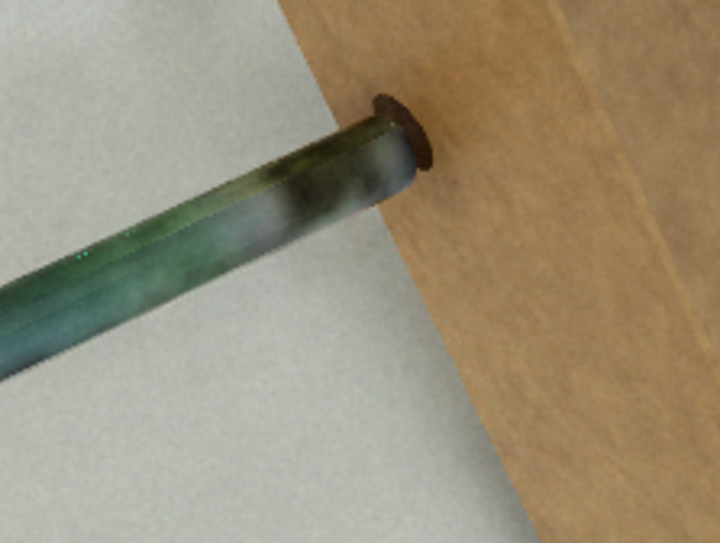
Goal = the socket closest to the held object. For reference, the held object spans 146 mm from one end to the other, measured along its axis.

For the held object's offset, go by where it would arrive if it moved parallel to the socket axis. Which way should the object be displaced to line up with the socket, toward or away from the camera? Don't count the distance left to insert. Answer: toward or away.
toward
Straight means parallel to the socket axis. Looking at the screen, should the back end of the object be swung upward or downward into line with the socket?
downward
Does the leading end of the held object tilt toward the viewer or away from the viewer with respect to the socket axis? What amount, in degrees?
away, 8°
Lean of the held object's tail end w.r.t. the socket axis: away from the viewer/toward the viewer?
toward
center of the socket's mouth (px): (402, 132)
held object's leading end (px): (398, 148)
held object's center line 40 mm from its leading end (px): (71, 301)
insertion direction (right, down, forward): [0.73, -0.54, 0.43]
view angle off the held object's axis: 59°
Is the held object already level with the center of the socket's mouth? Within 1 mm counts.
yes
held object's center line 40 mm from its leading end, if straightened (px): (89, 370)
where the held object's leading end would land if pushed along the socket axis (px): (403, 144)
